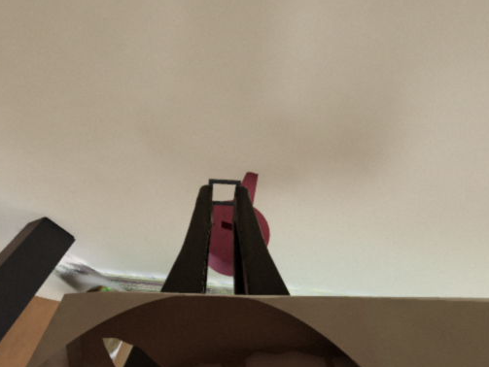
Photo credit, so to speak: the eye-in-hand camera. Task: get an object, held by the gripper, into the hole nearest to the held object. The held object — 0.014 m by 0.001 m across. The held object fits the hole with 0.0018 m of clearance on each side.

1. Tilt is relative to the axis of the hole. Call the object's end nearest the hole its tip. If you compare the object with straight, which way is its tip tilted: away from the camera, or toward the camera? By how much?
Away from the camera, 5.6 degrees
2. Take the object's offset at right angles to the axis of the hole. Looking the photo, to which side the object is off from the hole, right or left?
Left
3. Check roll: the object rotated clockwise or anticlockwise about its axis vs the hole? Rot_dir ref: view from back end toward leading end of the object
anticlockwise
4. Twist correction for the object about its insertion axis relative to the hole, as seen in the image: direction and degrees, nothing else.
clockwise 16.7°
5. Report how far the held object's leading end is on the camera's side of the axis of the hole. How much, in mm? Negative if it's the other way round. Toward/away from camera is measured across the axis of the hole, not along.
11.2
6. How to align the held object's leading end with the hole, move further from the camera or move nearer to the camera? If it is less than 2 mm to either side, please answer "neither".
further
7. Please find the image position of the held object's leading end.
(222, 204)
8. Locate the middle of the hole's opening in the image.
(234, 228)
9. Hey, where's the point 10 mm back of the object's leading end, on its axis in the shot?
(223, 192)
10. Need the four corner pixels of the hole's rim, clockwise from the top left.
(221, 220), (249, 229), (247, 235), (219, 226)
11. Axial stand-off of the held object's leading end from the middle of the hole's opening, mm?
35.0 mm
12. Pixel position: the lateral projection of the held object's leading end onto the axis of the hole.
(240, 189)
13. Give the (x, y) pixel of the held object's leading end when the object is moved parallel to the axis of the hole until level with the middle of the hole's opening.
(218, 243)
